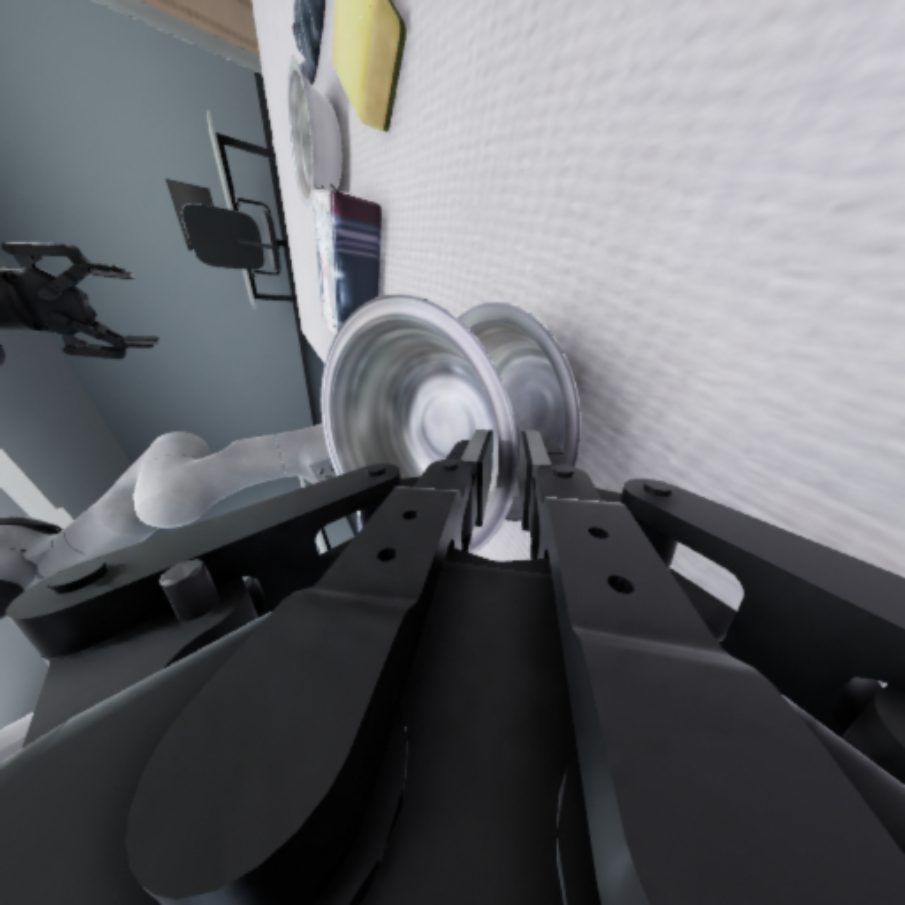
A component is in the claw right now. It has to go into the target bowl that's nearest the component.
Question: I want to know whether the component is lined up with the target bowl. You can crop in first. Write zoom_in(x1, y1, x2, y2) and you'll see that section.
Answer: zoom_in(250, 240, 640, 630)
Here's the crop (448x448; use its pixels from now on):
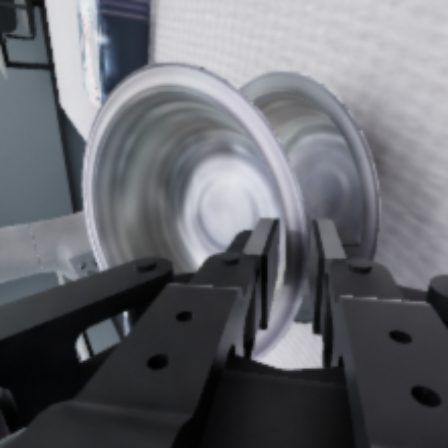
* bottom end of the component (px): (227, 215)
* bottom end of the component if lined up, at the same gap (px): (238, 212)
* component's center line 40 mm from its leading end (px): (174, 230)
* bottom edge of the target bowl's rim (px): (287, 309)
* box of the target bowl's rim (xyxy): [213, 88, 362, 309]
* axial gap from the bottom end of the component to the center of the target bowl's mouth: 19.9 mm
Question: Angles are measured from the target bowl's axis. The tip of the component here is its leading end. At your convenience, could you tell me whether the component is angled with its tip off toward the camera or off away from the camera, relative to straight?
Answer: Away
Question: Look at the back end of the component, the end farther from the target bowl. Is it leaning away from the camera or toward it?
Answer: Toward it
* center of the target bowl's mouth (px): (267, 207)
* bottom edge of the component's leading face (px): (241, 276)
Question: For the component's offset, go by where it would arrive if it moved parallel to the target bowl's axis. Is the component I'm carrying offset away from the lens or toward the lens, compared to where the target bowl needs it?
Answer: It's offset away from the lens.
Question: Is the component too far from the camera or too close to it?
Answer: Too far from the camera, by 11.9 mm.
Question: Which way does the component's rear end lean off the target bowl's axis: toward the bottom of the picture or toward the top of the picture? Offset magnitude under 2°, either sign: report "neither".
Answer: down
